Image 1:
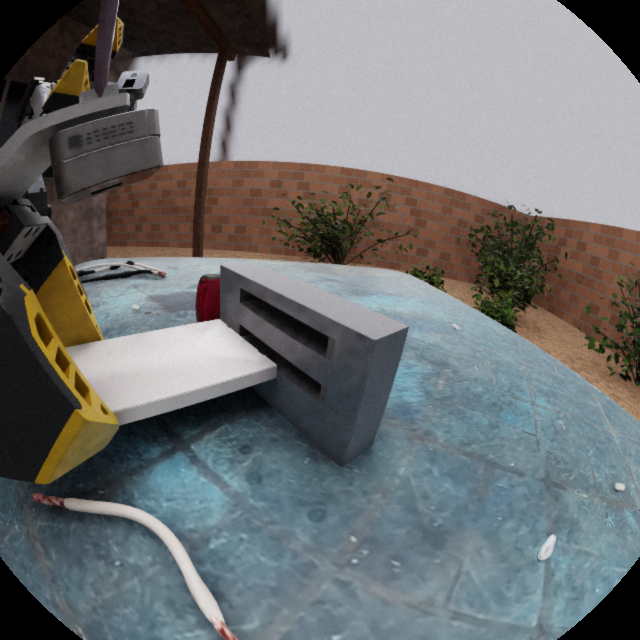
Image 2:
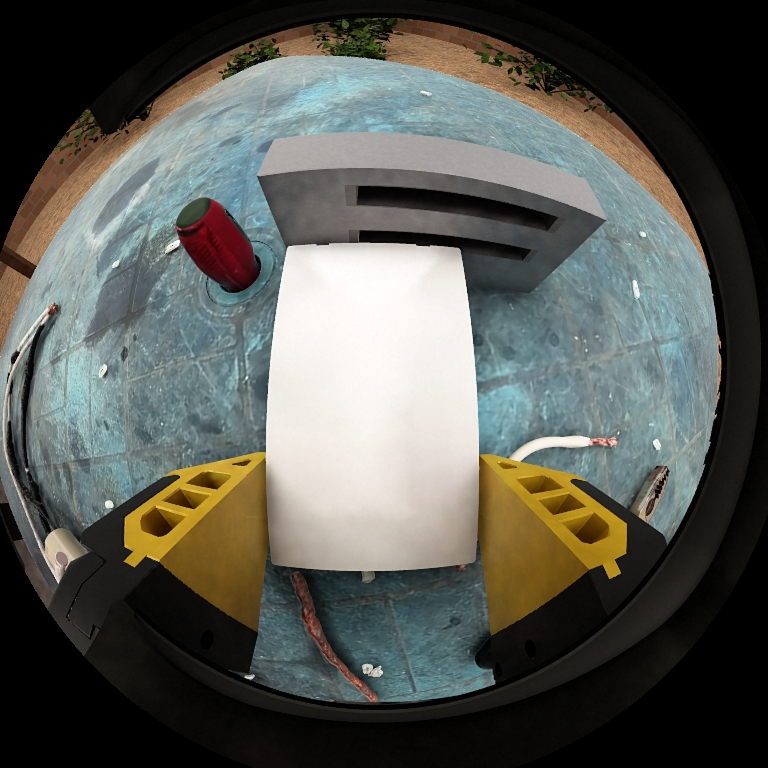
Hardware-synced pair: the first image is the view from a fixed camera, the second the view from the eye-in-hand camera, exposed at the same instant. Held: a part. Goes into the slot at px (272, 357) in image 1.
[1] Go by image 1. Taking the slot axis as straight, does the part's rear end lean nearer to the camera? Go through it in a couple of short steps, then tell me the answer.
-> If it were straight, the part would be seen about 65° from end-on
It's seen about 63° from end-on
Its rear end leans 65 - 63 = 2° nearer to the camera, so its leading end points further from the camera
=> Yes
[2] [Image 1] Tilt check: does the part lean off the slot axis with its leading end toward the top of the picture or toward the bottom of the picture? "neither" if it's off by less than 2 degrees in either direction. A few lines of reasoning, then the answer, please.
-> Leading end at [244, 343]
50 mm back along its center line: [165, 362]
If it were straight, that would be at [165, 363]
The difference has a component of 1.4 px toward the top of the picture
At about 1.88 px/mm, that's 1.4 / 1.88 = 0.7 mm
Its rear end leans asin(0.7 / 50) = 1° that way, so its leading end points toward the bottom of the picture
=> neither
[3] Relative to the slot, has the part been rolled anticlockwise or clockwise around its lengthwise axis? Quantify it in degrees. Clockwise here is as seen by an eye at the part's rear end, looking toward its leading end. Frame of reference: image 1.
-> Anticlockwise, 1 degree
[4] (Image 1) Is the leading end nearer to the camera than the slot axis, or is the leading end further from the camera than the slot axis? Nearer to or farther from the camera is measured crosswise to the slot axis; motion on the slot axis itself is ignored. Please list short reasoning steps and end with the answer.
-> Image 1: leading end at [244, 343], slot at [272, 357]
Image 2: leading end at [373, 247], slot at [448, 243]
Let g be the gap along the axis, d the offset away from image 1's camera, and s the offset downward in image 1
s ≈ -11.7 mm
In image 1 it looks 14.2 mm out along the axis: 0.86 g + 0.5 d + 0.02 s = 14.2
In image 2 it looks -30.8 mm across the axis (right is positive): -0.97 d + 0.25 s = -30.8
Solving: g = 0.1 mm, d = 28.7 mm
=> Further
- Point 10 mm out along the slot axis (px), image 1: [256, 362]
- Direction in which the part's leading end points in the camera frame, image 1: [0.71, -0.15, 0.69]
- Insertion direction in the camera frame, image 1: [0.72, -0.17, 0.67]
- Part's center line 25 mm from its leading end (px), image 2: [372, 298]
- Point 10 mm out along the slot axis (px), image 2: [451, 263]
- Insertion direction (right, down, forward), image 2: [0.01, -0.98, 0.17]
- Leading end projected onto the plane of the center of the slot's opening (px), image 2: [373, 247]
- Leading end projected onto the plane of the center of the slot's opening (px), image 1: [244, 343]
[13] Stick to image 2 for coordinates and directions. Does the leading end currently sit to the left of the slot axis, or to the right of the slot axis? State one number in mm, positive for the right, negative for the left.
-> -31.0
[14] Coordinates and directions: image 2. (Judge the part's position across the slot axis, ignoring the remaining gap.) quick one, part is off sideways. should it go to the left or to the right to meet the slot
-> to the right
